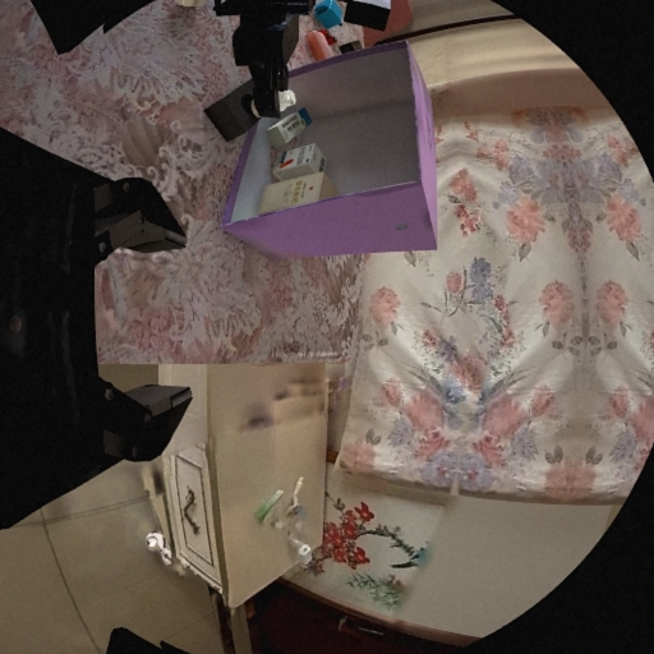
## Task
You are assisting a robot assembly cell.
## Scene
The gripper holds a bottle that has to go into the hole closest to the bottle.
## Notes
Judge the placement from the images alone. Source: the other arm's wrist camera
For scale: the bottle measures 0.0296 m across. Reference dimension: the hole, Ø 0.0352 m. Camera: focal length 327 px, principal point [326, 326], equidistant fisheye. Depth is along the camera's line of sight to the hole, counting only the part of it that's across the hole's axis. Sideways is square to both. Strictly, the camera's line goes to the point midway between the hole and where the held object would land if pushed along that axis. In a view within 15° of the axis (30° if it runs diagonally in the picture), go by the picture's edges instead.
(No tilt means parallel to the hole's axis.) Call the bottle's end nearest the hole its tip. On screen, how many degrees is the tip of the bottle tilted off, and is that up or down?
7°, up
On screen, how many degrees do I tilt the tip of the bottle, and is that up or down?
7°, down
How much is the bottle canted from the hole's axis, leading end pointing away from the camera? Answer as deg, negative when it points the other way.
-4
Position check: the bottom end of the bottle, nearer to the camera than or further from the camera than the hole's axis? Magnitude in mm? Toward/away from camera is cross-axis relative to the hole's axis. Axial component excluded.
Can't tell exactly from this view: probably between 1 mm nearer and 12 mm further. I'd look again from closer, or from another side.
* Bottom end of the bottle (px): [256, 108]
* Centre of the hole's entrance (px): [250, 104]
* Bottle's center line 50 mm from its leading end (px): [288, 98]
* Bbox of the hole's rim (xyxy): [241, 93, 259, 116]
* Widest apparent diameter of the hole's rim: 24 px
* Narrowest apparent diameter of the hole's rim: 15 px
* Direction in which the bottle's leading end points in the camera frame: [-0.91, -0.04, 0.40]
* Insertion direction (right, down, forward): [-0.85, 0.00, 0.53]
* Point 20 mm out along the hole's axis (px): [261, 99]
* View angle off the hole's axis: 54°
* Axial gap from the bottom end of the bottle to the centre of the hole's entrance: 3 mm
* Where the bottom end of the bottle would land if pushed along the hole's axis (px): [254, 109]
